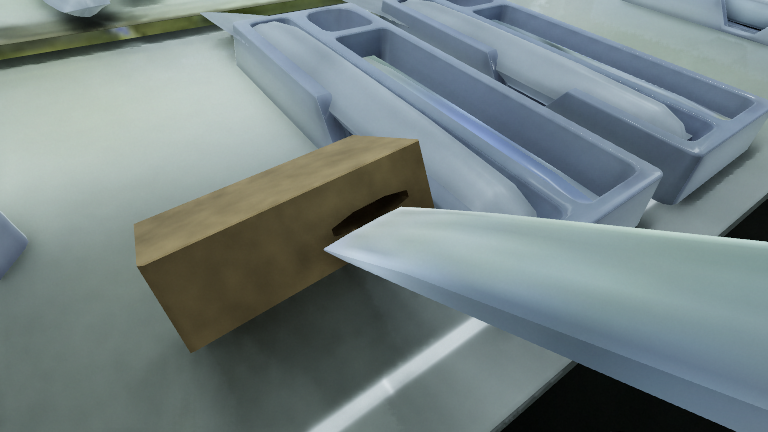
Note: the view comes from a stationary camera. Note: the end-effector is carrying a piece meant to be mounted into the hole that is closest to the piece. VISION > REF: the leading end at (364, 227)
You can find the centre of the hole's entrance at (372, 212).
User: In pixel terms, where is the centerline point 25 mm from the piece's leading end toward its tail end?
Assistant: (436, 244)
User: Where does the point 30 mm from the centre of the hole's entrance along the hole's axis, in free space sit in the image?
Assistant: (460, 245)
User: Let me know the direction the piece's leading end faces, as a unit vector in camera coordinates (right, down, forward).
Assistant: [-0.52, -0.09, 0.85]
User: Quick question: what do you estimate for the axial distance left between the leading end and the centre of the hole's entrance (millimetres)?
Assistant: 6.2
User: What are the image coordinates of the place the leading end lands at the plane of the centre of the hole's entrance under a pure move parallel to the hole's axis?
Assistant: (351, 221)
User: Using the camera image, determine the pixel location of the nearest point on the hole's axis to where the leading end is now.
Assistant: (386, 217)
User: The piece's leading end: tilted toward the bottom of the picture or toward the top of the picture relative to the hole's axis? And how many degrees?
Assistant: 6° down
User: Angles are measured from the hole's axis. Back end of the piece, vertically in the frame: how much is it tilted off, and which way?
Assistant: 6°, up
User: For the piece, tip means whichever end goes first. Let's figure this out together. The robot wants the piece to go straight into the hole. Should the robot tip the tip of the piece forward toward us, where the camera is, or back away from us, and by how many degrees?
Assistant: Forward toward us, 4 degrees.
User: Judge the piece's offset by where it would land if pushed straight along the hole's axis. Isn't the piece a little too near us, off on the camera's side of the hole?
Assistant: Yes
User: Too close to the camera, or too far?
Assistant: Too close.
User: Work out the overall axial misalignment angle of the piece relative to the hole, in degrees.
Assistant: 7
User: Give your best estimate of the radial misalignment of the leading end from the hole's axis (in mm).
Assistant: 6.0
